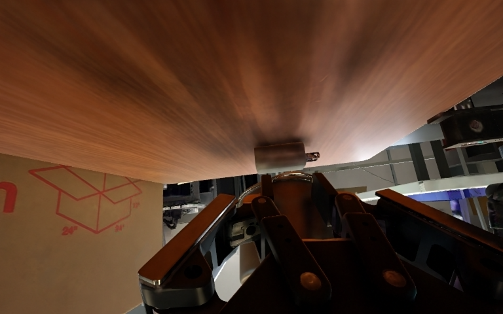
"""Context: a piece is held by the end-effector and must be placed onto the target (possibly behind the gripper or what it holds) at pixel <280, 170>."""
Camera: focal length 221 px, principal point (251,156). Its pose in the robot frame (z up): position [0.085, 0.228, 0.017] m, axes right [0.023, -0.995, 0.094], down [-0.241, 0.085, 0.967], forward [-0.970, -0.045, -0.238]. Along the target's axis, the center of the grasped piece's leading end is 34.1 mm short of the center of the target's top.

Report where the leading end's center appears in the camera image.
(284,204)
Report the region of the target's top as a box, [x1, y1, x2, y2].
[255, 164, 306, 175]
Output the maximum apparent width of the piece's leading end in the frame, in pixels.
100
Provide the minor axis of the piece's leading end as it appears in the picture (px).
50
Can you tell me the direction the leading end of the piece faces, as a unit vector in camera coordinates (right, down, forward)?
[-0.03, -0.75, 0.66]
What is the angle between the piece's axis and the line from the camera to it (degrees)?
62
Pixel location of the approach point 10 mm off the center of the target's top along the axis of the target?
(281,180)
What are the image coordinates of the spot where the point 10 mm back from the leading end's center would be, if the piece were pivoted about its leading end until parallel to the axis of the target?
(286,215)
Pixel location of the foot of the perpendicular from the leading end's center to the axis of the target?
(284,204)
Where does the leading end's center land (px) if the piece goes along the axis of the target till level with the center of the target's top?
(280,170)
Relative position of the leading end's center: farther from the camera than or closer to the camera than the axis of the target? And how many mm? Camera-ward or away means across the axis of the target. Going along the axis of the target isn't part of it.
Unclear from this view: probably between 1.0 mm closer and 24.0 mm farther. A closer look or another angle would help.
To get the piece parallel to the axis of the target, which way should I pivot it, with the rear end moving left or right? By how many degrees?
1° left
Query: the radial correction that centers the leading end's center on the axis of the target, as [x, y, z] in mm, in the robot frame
[4.6, 0.6, 0.0]
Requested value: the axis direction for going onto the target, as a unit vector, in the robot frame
[0.00, 0.00, -1.00]
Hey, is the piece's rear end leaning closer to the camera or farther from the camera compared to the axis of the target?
closer
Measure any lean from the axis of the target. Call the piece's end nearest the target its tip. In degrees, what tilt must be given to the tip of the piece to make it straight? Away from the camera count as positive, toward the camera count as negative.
-28°
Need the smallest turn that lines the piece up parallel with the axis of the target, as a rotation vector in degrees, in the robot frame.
[4, -27, 0]
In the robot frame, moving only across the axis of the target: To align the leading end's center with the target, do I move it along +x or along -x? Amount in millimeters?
Can't tell exactly from this view: probably between 2.0 mm +x and 19.0 mm +x. I'd look again from closer, or from another side.
